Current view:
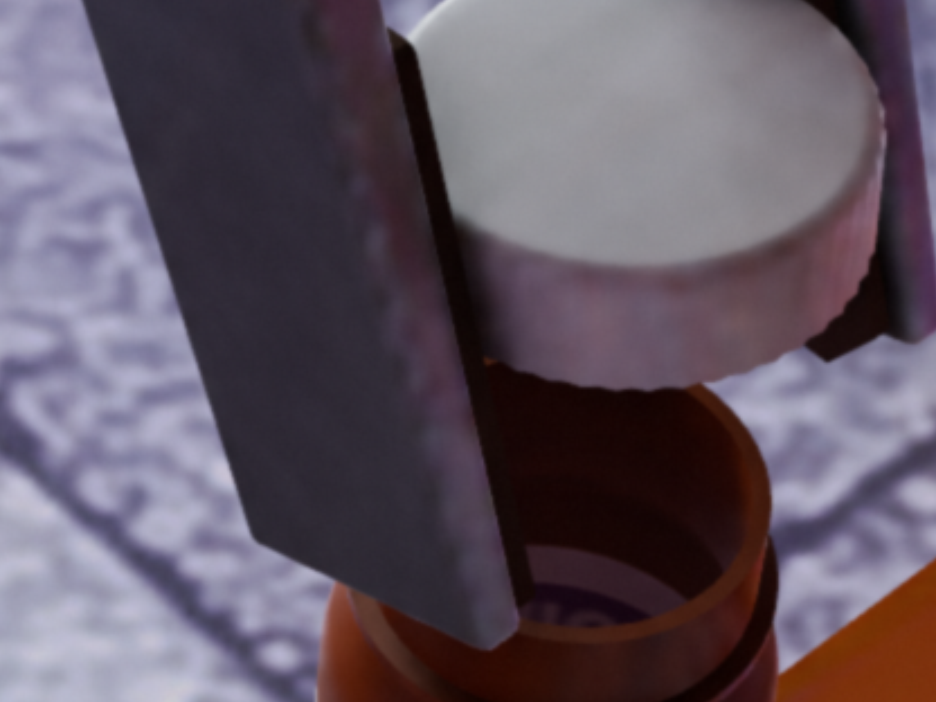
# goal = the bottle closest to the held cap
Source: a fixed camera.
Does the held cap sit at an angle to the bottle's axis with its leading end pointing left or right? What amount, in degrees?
right, 4°

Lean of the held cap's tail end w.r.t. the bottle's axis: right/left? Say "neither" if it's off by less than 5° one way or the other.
neither

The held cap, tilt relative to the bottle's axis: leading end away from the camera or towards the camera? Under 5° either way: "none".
none

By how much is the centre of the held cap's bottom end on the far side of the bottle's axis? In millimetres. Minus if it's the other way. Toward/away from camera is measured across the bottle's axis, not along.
1

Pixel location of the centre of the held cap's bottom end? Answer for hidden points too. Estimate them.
[626, 213]

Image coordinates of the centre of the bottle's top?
[573, 486]

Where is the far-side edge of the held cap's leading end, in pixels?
[649, 51]

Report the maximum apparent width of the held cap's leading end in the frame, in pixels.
502 px

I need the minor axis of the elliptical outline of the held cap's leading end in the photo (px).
340 px

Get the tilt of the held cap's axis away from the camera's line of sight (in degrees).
47°

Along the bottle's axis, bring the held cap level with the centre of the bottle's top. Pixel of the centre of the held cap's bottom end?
[588, 476]
